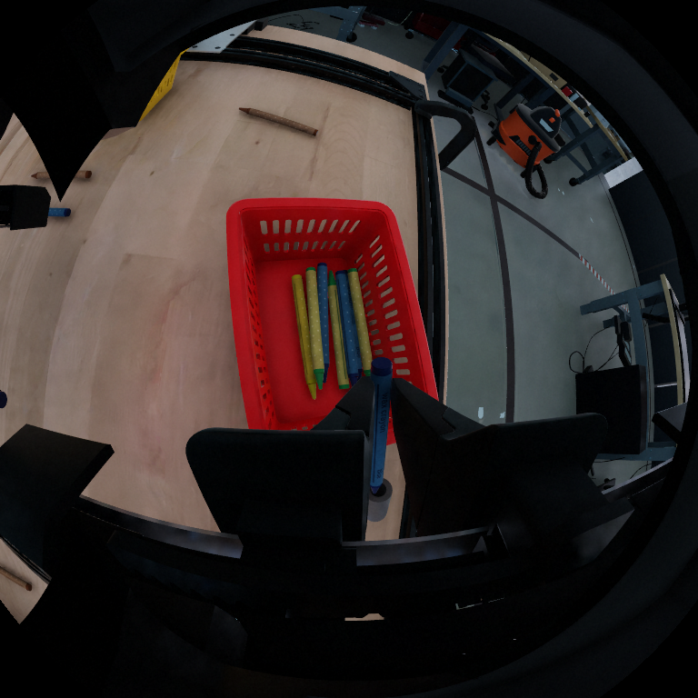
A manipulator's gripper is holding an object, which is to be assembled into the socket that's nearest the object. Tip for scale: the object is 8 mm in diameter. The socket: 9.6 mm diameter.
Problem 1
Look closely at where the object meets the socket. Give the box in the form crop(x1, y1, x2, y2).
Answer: crop(330, 450, 430, 550)
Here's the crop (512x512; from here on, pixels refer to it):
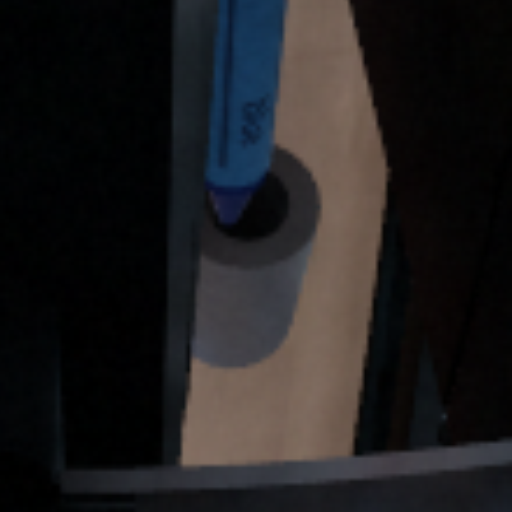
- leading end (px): (228, 218)
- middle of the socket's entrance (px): (247, 202)
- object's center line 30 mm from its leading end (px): (238, 71)
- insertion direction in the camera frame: [0.03, 0.77, 0.64]
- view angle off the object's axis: 29°
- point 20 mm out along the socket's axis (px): (258, 128)
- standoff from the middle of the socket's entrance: 1.8 mm
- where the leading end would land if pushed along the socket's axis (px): (227, 224)
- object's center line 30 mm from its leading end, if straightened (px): (242, 100)
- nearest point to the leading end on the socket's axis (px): (248, 197)
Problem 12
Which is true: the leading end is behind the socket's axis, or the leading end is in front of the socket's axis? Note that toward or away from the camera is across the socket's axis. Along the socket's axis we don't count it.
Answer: in front
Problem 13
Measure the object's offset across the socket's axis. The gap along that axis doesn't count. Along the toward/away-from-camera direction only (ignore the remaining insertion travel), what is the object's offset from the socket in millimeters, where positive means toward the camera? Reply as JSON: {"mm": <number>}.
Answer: {"mm": 2.9}
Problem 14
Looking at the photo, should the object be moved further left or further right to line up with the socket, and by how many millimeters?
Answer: Further right, 1.9 mm
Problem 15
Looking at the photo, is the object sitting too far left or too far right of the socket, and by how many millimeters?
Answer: Too far left, 1.9 mm
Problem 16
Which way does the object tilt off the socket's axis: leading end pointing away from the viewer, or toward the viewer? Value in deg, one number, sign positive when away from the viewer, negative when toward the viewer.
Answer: -6
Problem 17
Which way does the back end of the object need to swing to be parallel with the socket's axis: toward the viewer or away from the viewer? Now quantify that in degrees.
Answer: toward, 6°
